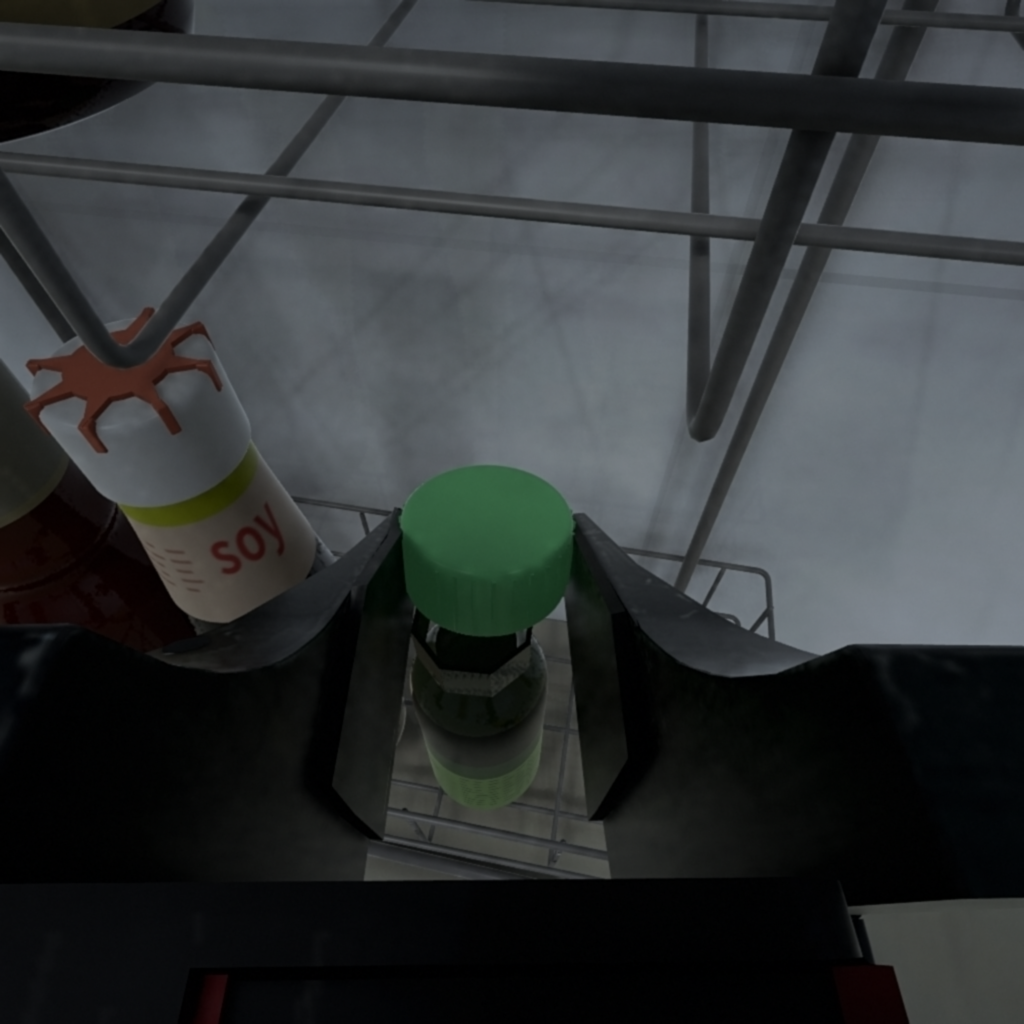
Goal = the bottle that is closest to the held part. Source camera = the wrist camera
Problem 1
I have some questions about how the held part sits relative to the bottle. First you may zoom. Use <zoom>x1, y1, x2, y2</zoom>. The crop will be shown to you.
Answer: <zoom>320, 440, 650, 770</zoom>
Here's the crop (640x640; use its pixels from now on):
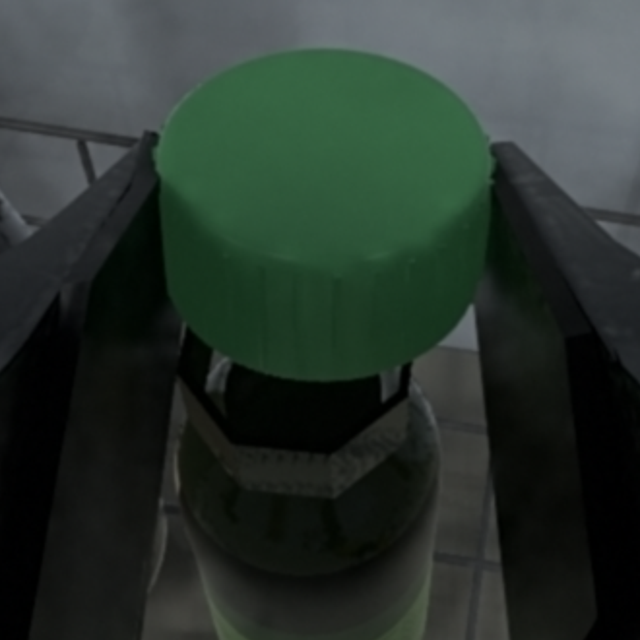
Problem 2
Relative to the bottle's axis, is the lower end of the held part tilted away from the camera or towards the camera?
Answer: Towards
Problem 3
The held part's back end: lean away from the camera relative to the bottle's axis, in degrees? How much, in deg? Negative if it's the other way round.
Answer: +13
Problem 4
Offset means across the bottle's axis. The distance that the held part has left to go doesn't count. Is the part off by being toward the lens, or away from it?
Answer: Away from the lens, 2 mm.
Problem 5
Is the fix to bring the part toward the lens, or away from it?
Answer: Toward the lens, 2 mm.
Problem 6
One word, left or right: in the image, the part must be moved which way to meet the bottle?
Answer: left
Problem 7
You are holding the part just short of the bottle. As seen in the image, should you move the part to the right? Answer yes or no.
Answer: No
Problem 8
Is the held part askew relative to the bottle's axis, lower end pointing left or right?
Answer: Left
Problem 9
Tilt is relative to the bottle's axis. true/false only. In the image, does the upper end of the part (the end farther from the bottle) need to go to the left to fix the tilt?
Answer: true
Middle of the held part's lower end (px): [323, 258]
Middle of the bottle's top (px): [300, 339]
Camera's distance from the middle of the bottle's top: 15.4 cm
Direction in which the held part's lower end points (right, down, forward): [-0.03, 0.77, 0.64]
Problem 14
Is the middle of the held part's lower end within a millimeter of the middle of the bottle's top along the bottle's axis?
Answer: No
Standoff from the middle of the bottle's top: 16 mm
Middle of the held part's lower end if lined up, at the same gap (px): [293, 274]
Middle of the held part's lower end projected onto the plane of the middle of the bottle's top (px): [327, 324]
